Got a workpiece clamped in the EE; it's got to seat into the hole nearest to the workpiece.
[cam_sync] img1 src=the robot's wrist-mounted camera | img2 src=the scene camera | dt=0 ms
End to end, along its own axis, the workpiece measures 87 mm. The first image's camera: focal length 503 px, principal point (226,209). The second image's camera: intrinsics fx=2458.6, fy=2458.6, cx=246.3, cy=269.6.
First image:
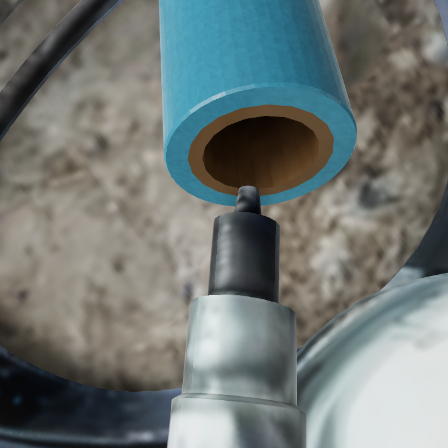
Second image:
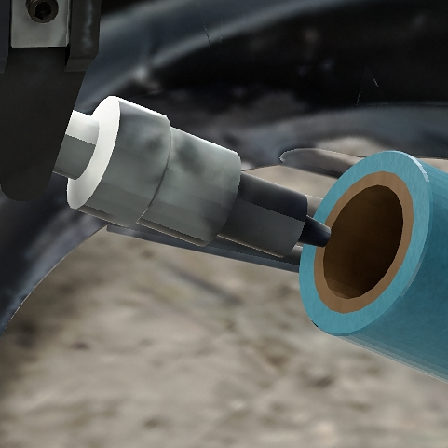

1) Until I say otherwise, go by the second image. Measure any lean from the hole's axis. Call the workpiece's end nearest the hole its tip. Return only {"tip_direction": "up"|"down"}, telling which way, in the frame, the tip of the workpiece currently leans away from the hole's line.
{"tip_direction": "up"}
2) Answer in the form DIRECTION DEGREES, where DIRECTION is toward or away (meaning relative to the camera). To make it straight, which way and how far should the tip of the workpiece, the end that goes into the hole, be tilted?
away 10
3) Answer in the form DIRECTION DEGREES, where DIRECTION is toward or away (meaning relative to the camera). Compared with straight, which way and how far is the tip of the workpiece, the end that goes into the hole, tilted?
toward 10
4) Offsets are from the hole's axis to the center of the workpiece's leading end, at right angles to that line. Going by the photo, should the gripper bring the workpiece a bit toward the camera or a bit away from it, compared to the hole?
A bit toward the camera, 3.7 mm.
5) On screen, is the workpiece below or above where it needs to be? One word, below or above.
below
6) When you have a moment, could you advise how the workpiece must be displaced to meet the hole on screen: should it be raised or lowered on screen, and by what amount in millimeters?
Raised, 2.1 mm
